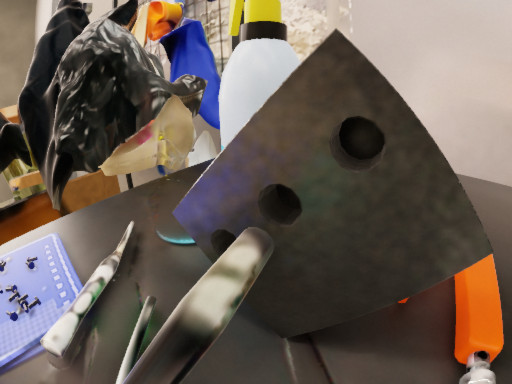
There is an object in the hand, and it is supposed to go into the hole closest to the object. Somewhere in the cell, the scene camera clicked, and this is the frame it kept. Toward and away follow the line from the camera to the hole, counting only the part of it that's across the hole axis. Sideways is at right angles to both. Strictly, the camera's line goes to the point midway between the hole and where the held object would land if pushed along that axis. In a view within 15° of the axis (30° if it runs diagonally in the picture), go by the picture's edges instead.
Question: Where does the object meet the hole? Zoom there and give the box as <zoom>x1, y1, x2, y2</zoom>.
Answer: <zoom>140, 110, 350, 320</zoom>
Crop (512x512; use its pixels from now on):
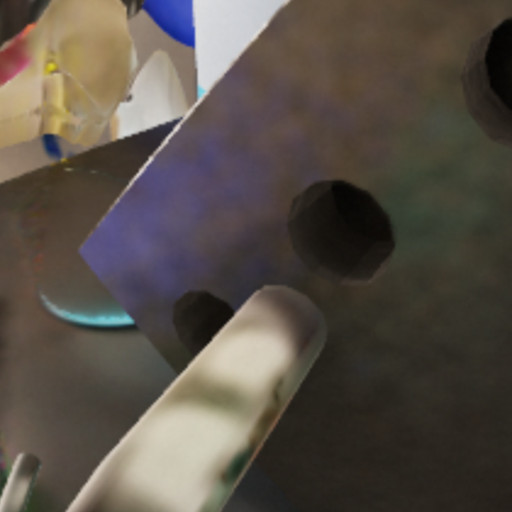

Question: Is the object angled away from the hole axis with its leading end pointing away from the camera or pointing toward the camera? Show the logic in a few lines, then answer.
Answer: If it were straight, the object would be seen about 43° from end-on
It's seen about 46° from end-on
Its tail end leans 46 - 43 = 3° away from the camera, so its leading end points toward the camera
Answer: Toward

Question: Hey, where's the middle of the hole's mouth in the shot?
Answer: (339, 234)

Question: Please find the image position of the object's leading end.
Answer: (287, 321)

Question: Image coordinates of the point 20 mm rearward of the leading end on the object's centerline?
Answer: (203, 429)

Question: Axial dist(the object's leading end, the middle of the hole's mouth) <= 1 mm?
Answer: No

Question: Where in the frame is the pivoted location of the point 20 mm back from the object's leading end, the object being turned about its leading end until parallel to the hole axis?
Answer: (197, 416)

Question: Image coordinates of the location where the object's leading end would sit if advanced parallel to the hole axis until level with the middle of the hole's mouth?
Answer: (348, 255)
